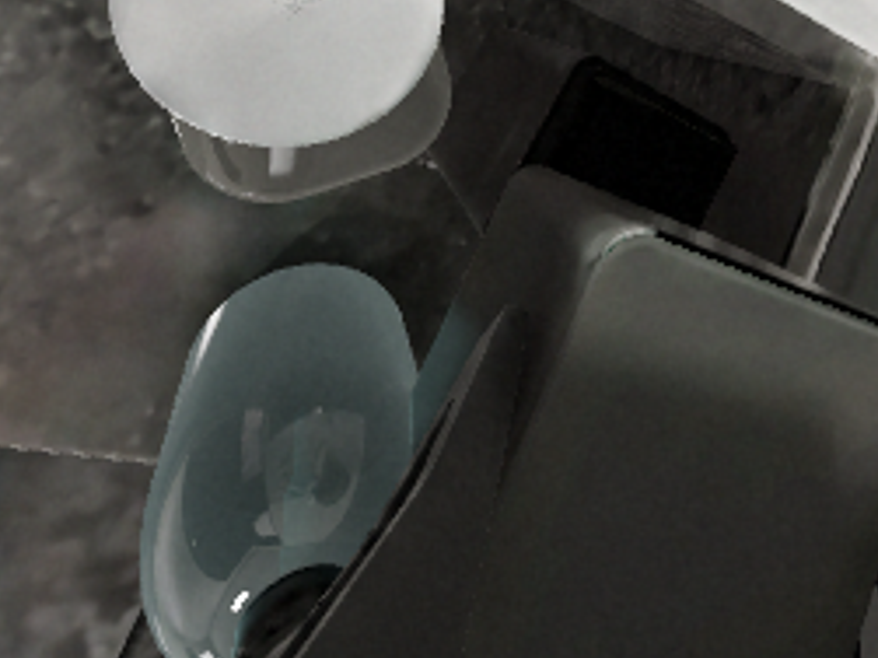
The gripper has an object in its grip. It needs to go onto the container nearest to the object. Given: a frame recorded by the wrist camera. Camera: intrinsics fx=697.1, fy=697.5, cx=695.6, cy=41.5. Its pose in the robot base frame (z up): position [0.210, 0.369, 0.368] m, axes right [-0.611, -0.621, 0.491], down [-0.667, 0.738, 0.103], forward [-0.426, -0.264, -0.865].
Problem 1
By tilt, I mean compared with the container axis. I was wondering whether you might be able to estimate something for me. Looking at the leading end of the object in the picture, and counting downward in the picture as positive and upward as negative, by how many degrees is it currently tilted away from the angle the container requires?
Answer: +9.4°
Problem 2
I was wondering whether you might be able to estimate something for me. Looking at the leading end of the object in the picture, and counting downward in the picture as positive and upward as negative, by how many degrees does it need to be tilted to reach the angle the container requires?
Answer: -9.4°
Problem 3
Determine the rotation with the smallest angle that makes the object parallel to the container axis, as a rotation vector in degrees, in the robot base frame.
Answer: [-3, -11, 0]
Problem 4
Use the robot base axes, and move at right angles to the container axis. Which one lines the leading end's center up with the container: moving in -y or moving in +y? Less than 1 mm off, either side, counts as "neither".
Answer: -y
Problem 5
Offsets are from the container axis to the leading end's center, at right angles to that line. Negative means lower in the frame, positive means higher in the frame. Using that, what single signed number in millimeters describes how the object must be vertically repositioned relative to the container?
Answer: +21.7 mm
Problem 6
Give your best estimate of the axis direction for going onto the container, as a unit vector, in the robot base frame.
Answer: [0.00, 0.00, -1.00]
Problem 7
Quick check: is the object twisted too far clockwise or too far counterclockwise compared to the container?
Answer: counterclockwise
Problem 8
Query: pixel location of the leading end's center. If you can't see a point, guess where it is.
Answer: (583, 323)
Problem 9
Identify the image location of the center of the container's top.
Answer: (629, 192)
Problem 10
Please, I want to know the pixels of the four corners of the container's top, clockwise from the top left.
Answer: (599, 63), (741, 146), (657, 310), (497, 247)
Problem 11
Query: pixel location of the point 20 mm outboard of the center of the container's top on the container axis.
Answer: (657, 212)
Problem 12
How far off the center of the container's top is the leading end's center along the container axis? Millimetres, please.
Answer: 30.5 mm
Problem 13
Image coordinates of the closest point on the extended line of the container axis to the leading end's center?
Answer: (674, 224)
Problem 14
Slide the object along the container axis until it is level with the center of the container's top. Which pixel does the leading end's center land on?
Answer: (548, 277)
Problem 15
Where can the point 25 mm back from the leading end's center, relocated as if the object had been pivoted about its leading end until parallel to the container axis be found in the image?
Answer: (621, 371)
